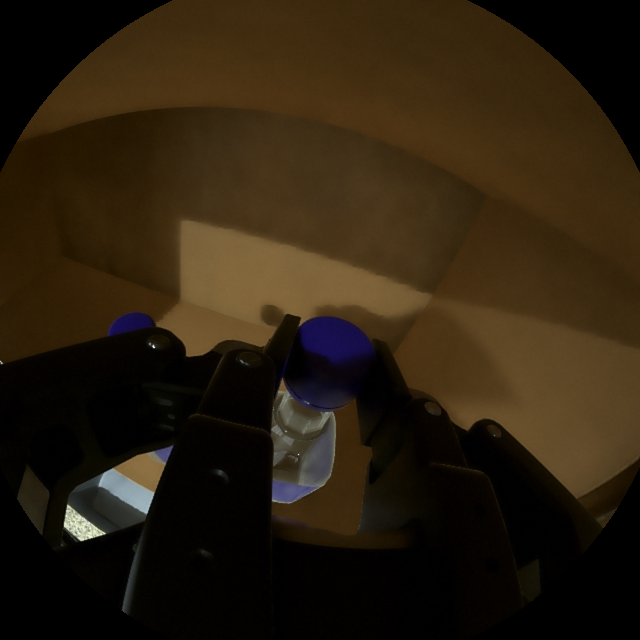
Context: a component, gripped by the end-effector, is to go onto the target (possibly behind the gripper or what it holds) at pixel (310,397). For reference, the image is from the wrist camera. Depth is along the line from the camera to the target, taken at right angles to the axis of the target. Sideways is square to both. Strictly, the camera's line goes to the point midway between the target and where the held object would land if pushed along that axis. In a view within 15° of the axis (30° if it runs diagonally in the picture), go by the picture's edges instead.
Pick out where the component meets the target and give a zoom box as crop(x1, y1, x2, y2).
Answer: crop(190, 290, 370, 470)
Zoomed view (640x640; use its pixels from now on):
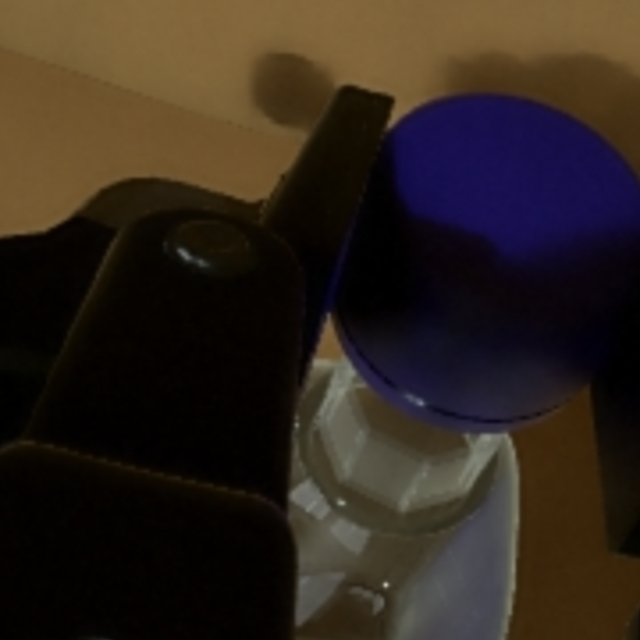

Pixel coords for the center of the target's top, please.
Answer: (430, 381)

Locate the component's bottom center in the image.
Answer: (468, 304)

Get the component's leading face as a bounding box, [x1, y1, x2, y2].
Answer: [328, 191, 598, 434]

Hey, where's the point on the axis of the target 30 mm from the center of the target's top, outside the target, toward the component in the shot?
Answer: (500, 241)

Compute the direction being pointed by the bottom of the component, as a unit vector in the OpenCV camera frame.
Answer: [-0.26, 0.67, 0.70]

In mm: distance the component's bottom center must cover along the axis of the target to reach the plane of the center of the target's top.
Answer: 24.8 mm

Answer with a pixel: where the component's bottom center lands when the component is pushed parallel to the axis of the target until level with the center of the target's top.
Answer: (413, 411)

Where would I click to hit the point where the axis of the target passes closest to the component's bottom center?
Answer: (485, 270)

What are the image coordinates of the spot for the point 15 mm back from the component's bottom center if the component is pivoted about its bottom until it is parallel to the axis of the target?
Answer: (512, 214)

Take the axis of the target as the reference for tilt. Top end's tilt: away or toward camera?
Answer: toward

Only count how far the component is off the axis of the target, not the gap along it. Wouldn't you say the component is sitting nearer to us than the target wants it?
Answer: Yes

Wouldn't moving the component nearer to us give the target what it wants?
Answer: No
